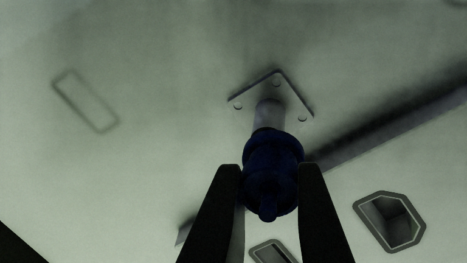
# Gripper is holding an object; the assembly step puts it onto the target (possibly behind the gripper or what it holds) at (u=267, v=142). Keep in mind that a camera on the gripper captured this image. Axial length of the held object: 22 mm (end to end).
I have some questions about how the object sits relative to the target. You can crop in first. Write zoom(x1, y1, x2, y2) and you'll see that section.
zoom(210, 50, 360, 200)
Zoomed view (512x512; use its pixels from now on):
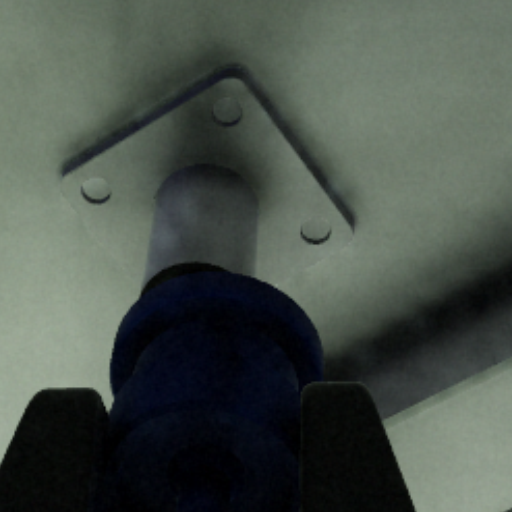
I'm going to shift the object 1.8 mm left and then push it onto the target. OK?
Yes. It's already straight, so go ahead.
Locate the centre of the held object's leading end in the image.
[218, 357]
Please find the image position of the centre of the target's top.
[195, 316]
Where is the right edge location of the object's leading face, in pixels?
[323, 367]
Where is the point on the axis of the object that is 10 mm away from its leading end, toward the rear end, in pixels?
[209, 445]
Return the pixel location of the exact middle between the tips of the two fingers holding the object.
[187, 413]
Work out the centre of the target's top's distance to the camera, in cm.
12.3 cm
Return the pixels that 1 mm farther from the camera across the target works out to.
11.8
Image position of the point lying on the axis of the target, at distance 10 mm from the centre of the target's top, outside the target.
[187, 398]
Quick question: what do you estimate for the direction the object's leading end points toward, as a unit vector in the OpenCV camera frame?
[0.12, -0.52, 0.85]
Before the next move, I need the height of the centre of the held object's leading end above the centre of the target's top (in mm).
5.2
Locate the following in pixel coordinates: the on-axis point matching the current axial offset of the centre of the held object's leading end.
[191, 357]
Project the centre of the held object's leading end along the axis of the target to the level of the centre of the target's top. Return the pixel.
[221, 316]
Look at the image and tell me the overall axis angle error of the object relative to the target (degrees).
1
